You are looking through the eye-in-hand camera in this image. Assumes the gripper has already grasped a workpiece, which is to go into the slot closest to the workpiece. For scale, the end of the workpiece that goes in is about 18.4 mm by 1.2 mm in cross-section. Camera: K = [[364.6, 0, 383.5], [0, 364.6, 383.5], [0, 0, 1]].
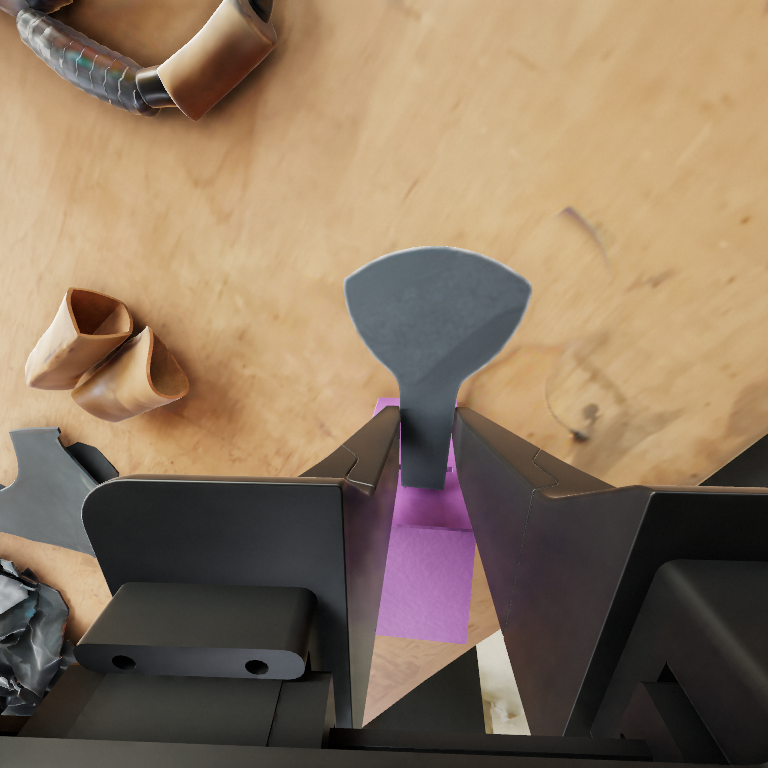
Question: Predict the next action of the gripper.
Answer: Twist the workpiece 2.6° counterclockwise, as seen from its rear end. Shift the workpiece 11.5 mm farther from the camera. Then push it straight in.

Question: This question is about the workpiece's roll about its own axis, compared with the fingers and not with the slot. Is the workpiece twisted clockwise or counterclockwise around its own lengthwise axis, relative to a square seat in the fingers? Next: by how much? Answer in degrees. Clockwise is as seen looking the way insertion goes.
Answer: 8.0° clockwise

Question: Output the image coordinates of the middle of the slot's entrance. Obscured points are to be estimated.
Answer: [423, 468]

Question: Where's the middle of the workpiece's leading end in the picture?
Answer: [422, 487]

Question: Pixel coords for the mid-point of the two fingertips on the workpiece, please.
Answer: [421, 422]

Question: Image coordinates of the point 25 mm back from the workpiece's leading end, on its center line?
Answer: [426, 418]

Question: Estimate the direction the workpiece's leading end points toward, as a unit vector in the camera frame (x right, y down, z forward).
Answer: [-0.01, 0.93, 0.37]

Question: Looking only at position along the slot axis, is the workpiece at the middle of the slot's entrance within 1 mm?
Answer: yes

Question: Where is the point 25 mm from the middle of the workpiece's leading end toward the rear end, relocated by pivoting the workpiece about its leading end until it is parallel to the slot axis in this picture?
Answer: [423, 418]

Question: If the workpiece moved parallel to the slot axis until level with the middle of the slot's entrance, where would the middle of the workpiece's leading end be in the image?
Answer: [422, 489]

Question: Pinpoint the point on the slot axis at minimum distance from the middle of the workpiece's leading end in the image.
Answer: [423, 466]
